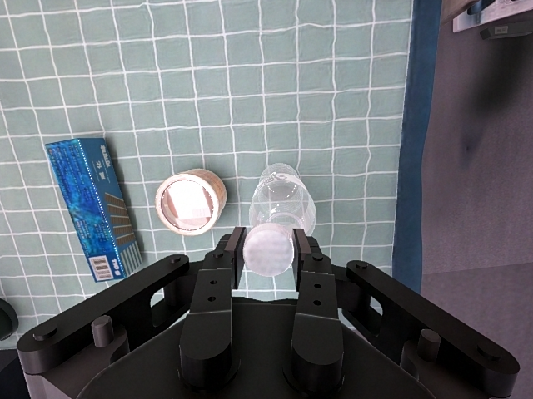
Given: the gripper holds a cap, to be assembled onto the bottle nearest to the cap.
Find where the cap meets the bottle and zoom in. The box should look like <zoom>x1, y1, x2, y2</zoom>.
<zoom>210, 180, 340, 310</zoom>
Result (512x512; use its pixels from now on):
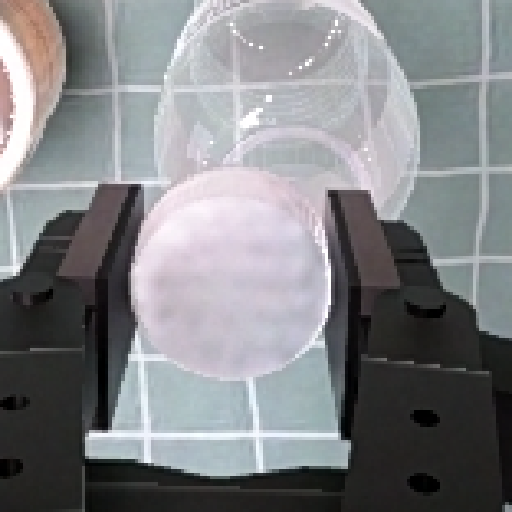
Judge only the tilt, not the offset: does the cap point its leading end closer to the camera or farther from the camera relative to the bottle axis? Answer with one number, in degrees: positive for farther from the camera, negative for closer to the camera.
0
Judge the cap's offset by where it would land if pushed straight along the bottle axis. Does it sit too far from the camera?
No.
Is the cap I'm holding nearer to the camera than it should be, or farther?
It's nearer than it should be.
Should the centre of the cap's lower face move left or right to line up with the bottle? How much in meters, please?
Right, 0.010 m
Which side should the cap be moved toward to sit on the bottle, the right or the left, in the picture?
right
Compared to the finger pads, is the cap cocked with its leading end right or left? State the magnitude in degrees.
Left, 1°
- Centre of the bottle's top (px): [294, 233]
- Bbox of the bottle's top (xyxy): [219, 162, 369, 301]
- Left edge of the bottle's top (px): [219, 234]
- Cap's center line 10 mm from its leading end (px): [230, 282]
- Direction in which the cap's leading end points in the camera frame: [0.02, -0.26, 0.97]
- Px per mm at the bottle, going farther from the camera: 5.3
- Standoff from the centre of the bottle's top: 0.014 m
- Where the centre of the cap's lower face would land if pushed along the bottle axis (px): [233, 218]
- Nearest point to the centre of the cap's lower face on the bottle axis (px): [297, 269]
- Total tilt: 1°
